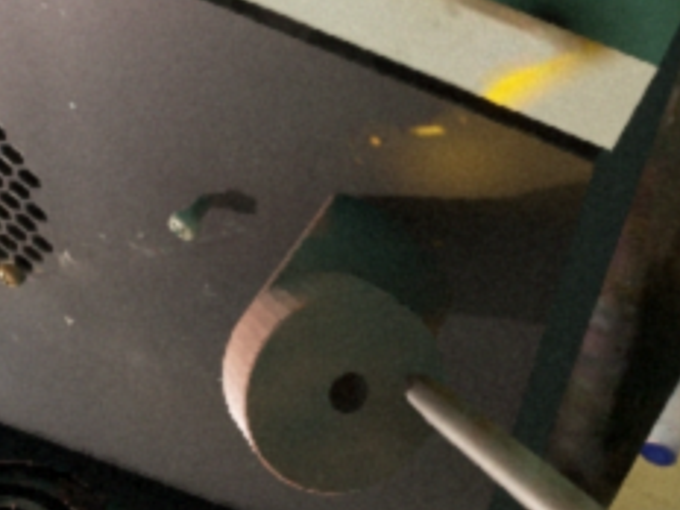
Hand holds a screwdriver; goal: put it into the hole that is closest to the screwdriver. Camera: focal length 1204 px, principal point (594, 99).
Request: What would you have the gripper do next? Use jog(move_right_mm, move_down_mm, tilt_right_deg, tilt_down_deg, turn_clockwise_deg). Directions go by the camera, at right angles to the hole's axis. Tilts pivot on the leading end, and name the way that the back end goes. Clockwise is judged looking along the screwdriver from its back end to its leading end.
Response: jog(-8.3, 1.6, 0, -1, 0)

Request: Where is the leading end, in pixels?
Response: (407, 378)

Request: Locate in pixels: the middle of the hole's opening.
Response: (348, 392)

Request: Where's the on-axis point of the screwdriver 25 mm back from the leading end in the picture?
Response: (467, 428)

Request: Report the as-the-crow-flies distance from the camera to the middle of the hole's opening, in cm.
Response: 18.5 cm

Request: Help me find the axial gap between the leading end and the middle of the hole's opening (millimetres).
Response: 2.0

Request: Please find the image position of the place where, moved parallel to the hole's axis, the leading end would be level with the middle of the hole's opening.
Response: (403, 375)
